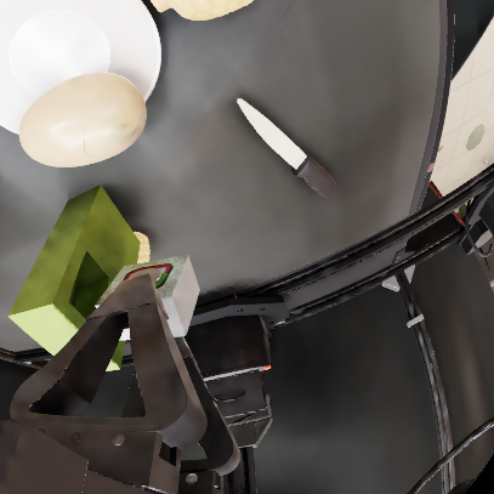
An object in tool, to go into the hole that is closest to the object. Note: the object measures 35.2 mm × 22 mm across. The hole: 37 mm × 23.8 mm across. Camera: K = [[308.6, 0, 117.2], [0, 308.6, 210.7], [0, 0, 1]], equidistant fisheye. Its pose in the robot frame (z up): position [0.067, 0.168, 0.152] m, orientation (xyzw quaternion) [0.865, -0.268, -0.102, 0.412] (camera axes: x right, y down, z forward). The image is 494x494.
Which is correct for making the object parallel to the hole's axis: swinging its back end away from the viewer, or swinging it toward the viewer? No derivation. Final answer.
Away
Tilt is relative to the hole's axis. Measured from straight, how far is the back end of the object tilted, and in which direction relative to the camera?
3.3°, toward the camera
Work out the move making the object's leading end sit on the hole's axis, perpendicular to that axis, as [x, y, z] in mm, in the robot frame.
[0.0, 4.8, -9.0]
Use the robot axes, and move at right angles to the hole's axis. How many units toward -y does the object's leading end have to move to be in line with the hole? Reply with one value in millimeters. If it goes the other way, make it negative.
-5
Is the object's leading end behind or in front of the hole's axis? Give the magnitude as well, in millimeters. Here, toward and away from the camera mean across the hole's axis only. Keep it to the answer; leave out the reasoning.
0 mm
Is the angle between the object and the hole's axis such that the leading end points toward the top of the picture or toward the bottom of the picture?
Up
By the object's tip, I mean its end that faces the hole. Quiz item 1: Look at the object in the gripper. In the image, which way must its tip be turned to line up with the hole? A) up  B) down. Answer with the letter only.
B
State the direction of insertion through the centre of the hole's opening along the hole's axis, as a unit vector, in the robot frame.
[-1.00, 0.01, 0.00]
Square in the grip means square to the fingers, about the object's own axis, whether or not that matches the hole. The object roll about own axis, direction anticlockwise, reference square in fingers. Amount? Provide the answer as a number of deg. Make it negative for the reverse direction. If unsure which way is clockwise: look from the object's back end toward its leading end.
-13.8
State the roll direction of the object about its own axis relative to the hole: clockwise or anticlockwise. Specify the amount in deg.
15.3 degrees clockwise
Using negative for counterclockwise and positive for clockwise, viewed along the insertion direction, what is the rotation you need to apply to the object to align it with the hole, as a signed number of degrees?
-15.3°
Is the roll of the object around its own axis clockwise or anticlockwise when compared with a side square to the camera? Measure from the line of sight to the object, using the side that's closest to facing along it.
Anticlockwise
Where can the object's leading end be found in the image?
[117, 301]
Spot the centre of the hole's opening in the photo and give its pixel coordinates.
[91, 288]
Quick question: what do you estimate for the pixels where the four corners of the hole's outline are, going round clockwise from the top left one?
[86, 249], [109, 278], [97, 330], [67, 301]
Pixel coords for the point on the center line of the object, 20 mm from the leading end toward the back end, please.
[154, 297]
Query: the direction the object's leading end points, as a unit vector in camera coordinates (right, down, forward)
[-0.85, 0.23, 0.48]
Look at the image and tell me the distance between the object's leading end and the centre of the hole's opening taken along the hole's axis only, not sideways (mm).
13
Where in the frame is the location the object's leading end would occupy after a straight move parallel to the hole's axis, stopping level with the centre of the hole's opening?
[97, 307]
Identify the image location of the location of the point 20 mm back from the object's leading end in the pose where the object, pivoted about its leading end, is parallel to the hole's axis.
[154, 290]
